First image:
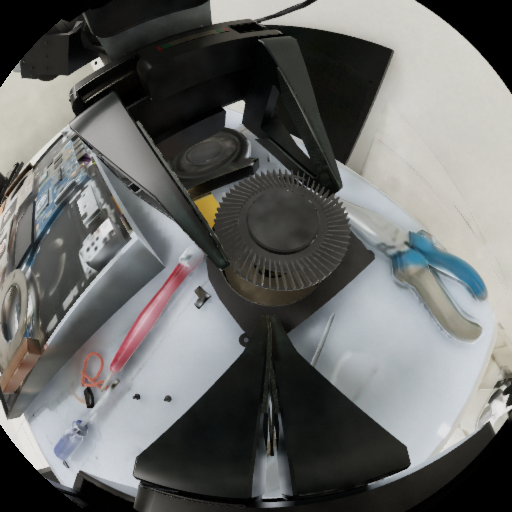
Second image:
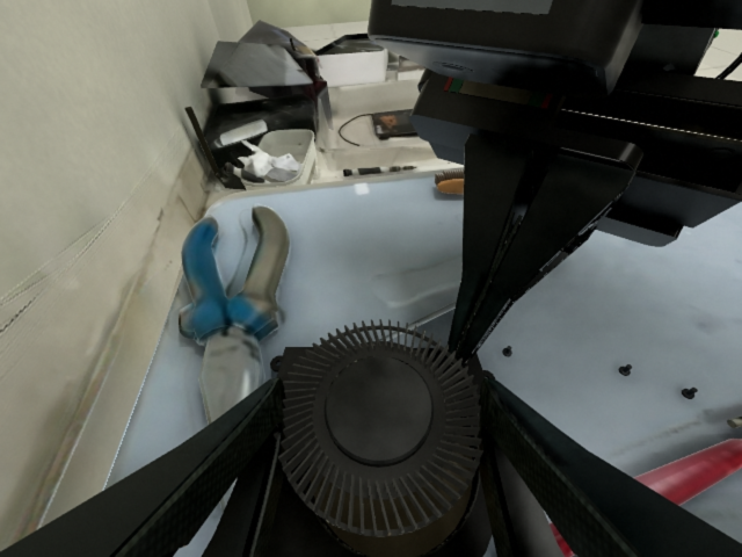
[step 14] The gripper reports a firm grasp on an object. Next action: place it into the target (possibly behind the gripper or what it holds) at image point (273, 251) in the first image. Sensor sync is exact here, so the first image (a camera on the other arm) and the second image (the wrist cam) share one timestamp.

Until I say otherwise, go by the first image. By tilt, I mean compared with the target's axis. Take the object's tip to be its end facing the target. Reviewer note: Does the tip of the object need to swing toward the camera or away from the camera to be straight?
The tip needs to swing 1.9° toward the camera.
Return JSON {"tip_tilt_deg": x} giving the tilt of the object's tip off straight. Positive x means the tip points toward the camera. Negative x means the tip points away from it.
{"tip_tilt_deg": -1.9}
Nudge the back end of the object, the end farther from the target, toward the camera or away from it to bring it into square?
Away from it
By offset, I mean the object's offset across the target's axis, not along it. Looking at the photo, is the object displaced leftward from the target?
No
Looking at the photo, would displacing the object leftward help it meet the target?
Yes
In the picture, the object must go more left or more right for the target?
More left
